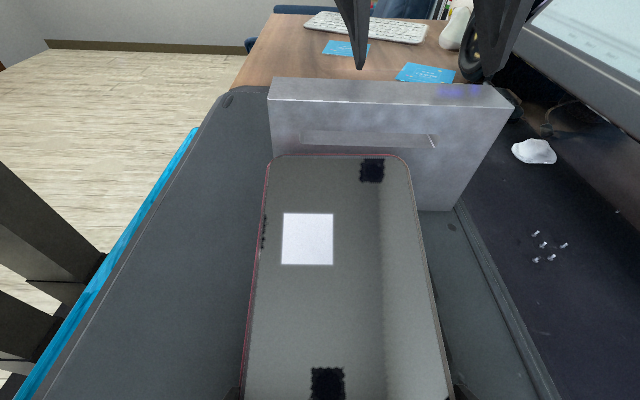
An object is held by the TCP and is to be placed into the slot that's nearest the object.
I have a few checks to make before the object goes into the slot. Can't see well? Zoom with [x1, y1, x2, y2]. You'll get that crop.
[140, 40, 500, 400]
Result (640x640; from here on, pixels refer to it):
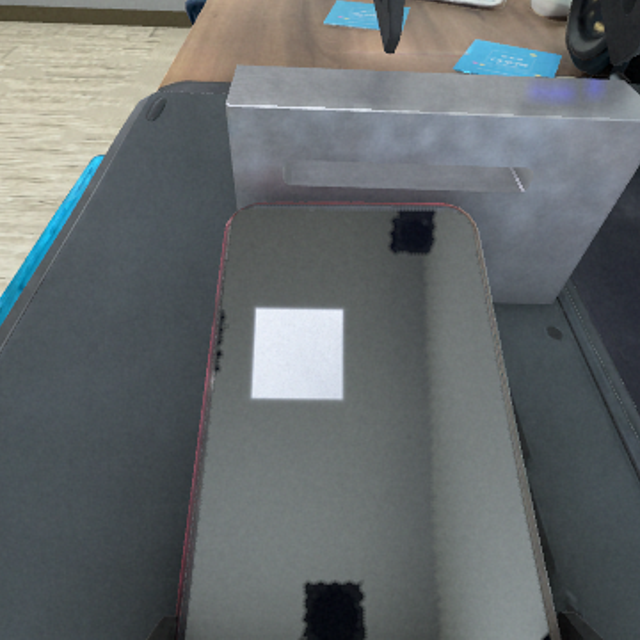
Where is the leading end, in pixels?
(350, 206)
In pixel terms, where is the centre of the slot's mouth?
(408, 176)
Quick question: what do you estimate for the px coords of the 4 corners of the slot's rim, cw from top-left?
(282, 159), (537, 168), (526, 192), (283, 185)
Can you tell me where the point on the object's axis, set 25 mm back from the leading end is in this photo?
(354, 273)
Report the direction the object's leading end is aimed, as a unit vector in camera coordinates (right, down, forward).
[-0.02, -0.88, 0.47]
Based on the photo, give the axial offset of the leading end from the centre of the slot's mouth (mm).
5.8
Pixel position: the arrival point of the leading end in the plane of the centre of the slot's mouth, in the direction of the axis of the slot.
(349, 195)
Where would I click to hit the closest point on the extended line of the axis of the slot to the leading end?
(411, 187)
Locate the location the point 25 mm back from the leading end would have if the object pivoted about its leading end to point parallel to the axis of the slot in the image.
(354, 259)
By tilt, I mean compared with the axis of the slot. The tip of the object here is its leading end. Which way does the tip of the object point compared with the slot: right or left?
Right
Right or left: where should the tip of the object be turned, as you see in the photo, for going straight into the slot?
left
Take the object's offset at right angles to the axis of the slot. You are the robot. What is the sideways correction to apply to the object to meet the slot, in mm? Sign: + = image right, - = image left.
+19.7 mm
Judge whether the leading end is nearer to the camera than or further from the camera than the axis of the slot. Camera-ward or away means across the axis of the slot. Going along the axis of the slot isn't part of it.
further
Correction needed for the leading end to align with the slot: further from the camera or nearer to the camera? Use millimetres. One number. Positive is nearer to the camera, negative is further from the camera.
3.0
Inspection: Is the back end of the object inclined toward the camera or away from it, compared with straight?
The back end is inclined 15° away from the camera.
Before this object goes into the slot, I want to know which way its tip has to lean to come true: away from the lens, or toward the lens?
Away from the lens
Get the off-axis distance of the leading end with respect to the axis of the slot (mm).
19.9
